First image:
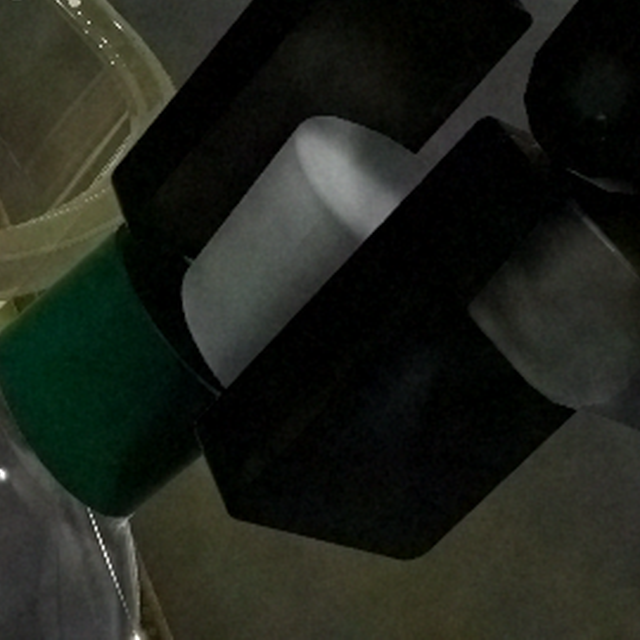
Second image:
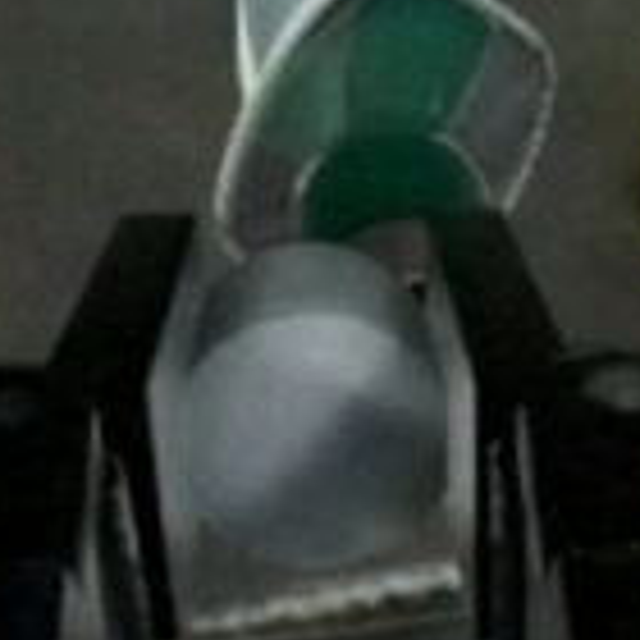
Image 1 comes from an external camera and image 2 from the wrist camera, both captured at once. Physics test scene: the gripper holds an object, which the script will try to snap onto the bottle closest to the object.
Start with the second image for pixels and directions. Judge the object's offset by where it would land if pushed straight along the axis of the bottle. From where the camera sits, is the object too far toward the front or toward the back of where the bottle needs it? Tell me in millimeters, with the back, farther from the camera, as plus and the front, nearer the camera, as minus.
+1.2 mm
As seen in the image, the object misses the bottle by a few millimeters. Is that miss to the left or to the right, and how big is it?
To the left, 9.5 mm
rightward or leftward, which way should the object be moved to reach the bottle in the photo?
rightward
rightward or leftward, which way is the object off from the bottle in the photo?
leftward
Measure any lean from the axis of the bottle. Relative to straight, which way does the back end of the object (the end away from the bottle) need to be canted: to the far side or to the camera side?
Far side
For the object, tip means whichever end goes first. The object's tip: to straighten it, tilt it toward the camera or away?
Toward, by 15°.
